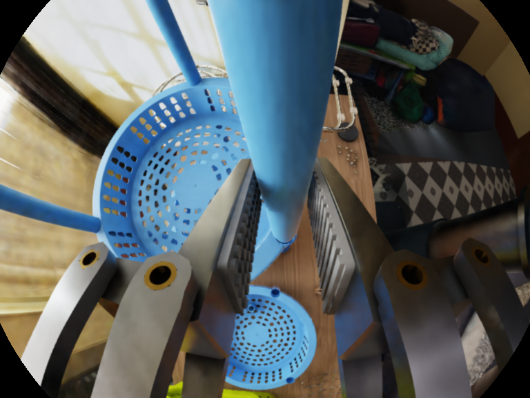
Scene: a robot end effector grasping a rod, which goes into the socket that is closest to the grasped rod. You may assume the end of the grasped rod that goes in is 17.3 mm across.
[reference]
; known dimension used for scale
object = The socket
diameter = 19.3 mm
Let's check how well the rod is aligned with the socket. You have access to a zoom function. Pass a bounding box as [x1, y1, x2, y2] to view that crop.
[240, 170, 340, 270]
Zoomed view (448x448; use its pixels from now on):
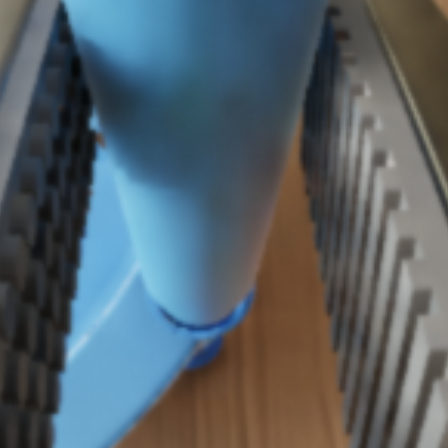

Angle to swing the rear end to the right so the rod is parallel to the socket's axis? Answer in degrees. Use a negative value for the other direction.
1

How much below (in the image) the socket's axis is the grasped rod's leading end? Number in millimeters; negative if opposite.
0.4

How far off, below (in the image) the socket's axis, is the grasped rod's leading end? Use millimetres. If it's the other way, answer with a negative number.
0.4

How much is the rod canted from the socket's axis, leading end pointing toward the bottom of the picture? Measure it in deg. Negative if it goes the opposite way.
7

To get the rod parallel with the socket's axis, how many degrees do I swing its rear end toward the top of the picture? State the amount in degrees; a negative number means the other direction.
-7

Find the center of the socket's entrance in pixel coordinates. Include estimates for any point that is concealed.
[199, 284]

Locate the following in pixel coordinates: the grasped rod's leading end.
[199, 284]

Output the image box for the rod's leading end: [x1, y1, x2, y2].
[157, 243, 242, 326]

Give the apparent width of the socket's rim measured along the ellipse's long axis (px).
95 px

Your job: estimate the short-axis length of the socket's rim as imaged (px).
94 px

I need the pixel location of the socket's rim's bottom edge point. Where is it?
[200, 331]

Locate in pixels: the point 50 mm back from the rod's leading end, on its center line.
[199, 213]

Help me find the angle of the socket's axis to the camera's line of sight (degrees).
5°

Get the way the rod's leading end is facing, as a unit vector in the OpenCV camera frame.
[0.09, 0.38, 0.92]

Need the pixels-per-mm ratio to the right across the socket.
4.9

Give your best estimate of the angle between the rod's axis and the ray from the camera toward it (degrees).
12°

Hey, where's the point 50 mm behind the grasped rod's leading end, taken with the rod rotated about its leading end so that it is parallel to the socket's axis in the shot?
[206, 254]

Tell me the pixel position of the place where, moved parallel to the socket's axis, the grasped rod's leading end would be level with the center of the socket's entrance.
[199, 286]

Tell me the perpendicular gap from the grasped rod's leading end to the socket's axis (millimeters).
0.4 mm
